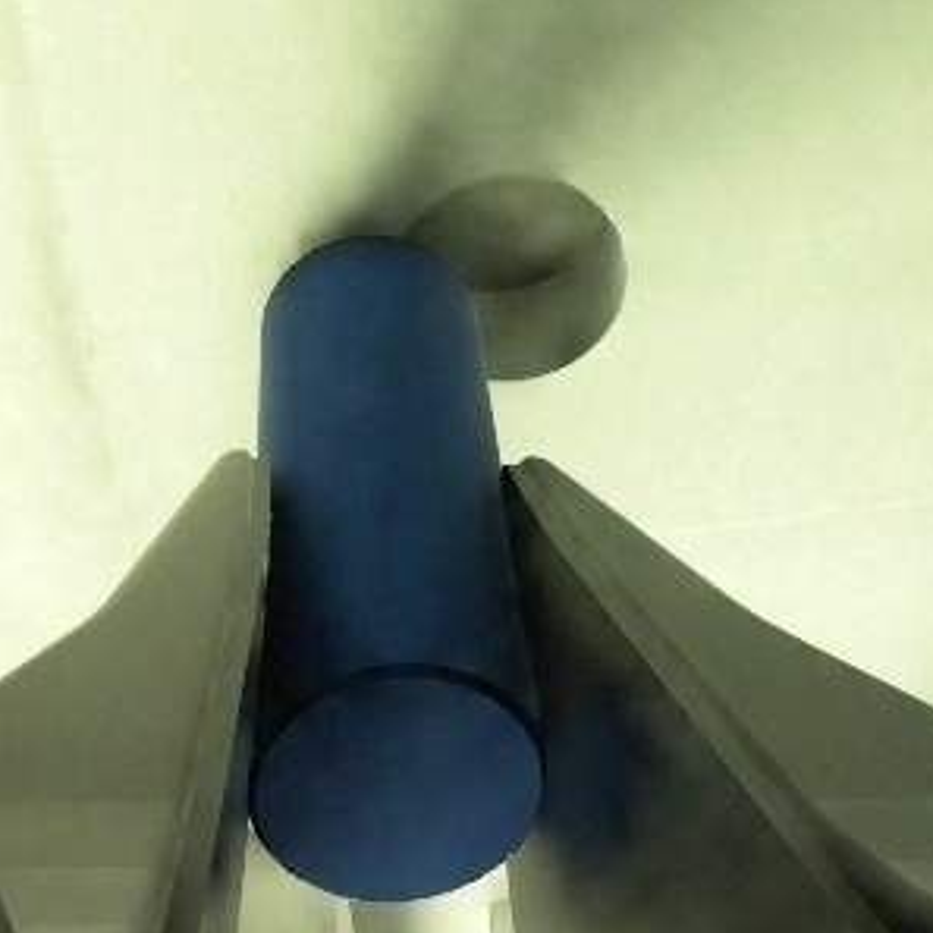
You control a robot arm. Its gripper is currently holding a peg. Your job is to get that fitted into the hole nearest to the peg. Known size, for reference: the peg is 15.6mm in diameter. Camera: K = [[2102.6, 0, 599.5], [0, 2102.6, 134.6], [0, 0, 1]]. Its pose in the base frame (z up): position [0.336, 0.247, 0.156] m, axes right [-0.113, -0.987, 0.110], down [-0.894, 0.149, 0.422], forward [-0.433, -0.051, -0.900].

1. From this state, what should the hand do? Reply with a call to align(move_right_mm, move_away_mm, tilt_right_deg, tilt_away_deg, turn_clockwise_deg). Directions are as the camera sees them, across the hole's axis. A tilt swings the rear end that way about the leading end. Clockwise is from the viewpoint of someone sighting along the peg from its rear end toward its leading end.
align(10.5, -2.0, -1, 1, 0)

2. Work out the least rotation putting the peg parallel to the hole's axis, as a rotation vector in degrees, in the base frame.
[-1, -1, 0]

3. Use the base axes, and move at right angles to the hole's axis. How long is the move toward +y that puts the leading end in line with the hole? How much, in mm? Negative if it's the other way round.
-10.6

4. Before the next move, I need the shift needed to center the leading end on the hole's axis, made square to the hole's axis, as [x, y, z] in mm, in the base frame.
[1.2, -10.6, 0.0]

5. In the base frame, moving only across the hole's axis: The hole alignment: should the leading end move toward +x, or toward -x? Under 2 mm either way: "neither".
neither

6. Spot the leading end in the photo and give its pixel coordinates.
(369, 328)

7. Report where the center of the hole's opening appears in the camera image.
(510, 279)

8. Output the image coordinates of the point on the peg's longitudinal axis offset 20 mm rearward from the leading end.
(379, 480)

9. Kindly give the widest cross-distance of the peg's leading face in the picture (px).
217

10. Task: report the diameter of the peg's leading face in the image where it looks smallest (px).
188

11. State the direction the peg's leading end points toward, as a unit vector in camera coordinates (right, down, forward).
[-0.13, -0.40, 0.91]

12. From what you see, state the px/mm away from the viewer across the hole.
11.9

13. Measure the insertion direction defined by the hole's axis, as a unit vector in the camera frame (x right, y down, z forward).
[-0.11, -0.42, 0.90]

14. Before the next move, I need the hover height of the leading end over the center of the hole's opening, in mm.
1.7

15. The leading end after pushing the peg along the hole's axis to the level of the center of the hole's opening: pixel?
(369, 316)

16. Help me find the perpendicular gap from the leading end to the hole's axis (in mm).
10.7
